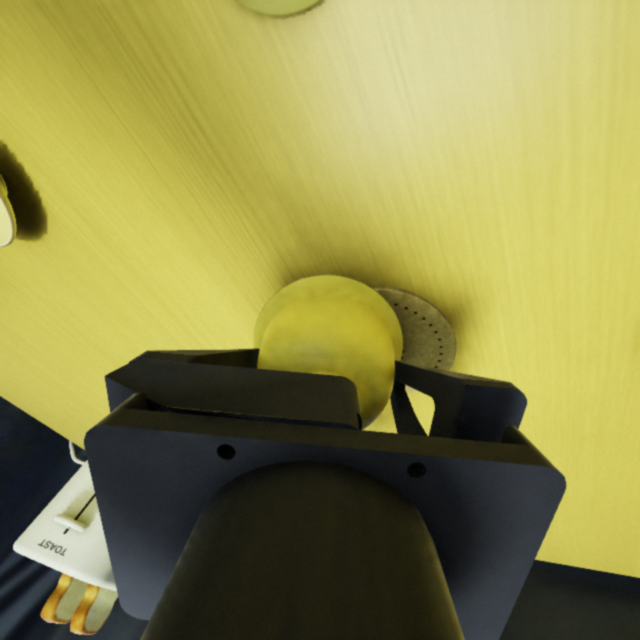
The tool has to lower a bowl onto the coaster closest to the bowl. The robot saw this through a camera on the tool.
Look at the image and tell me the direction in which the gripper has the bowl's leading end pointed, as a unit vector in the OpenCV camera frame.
[0.05, -0.37, 0.93]
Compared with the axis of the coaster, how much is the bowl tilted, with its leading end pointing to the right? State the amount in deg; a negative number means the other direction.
-10
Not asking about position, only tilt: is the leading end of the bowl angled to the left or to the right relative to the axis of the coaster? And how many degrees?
10 deg left
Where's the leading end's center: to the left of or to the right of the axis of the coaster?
Left
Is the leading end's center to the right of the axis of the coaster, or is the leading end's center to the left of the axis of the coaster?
Left
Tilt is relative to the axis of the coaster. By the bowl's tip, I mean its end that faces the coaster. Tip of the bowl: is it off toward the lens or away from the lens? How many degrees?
Away from the lens, 19°
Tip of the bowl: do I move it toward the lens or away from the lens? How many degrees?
Toward the lens, 19°
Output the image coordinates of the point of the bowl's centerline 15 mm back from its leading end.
(326, 359)
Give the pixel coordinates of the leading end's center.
(327, 347)
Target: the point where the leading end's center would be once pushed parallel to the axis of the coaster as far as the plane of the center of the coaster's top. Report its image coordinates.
(333, 328)
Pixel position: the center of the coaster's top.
(377, 350)
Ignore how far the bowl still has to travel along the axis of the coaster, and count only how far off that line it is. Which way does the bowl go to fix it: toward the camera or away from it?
Away from the camera, 9.2 mm.
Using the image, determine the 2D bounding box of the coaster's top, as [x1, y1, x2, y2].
[309, 289, 456, 395]
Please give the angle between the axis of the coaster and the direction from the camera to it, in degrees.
45
